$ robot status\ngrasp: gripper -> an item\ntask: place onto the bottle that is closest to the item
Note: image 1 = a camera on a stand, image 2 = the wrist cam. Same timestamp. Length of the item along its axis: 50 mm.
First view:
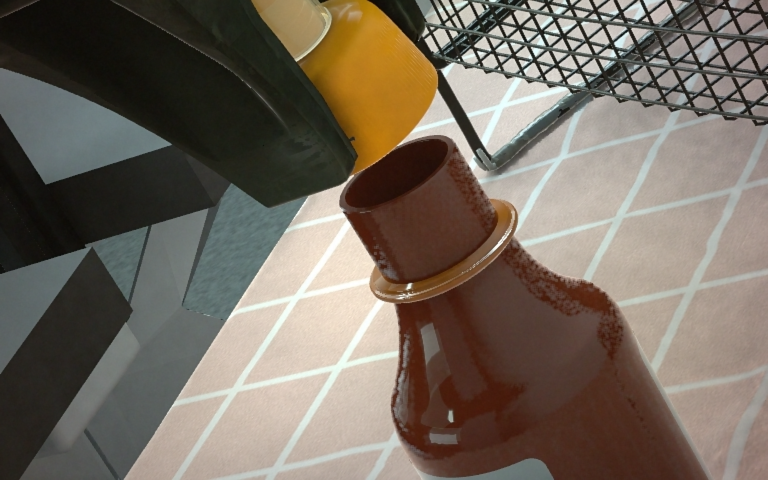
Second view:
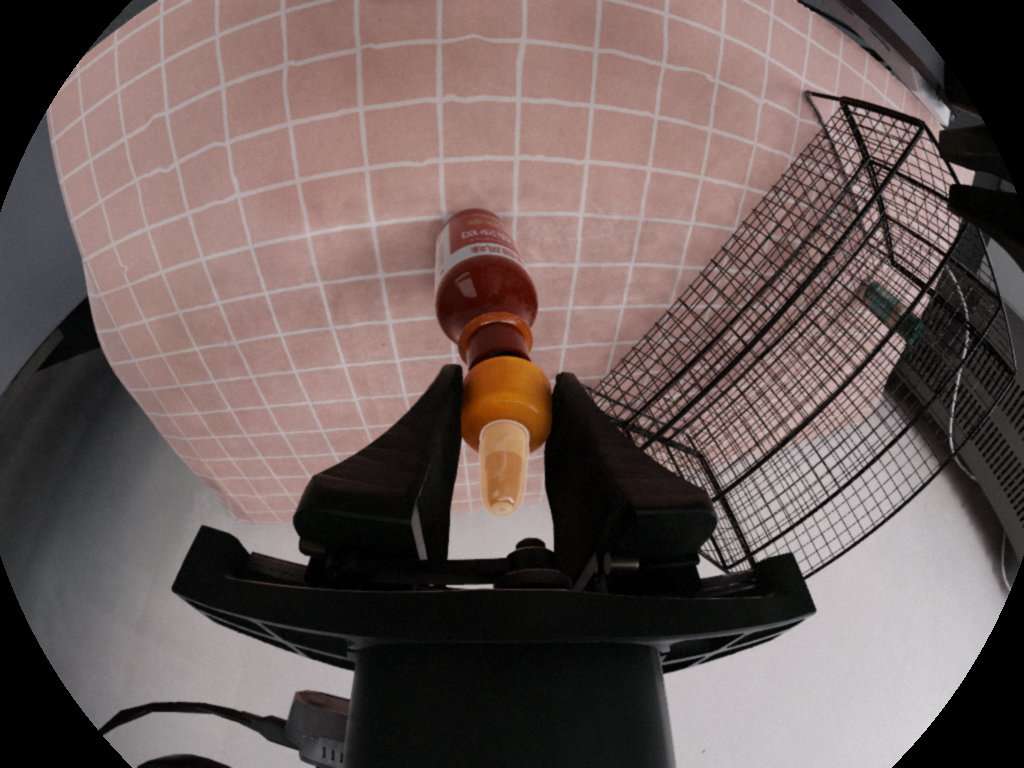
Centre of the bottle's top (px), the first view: (396, 172)
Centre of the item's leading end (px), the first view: (367, 123)
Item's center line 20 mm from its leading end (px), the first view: (305, 46)
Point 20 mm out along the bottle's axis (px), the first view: (345, 85)
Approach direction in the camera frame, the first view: [0.47, 0.80, 0.39]
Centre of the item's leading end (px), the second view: (506, 392)
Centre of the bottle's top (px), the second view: (500, 372)
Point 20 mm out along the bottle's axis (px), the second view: (508, 410)
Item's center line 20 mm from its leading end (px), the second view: (506, 433)
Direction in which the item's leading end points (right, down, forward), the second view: [-0.01, -0.62, 0.78]
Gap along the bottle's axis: 11.2 mm
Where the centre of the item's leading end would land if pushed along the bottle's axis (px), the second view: (501, 372)
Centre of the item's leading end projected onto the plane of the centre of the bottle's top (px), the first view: (396, 171)
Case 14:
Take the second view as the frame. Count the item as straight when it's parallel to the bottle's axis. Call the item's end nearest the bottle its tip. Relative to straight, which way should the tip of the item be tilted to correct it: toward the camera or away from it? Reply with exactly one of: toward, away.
toward
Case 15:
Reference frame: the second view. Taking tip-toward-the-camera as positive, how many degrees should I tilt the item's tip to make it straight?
5 degrees
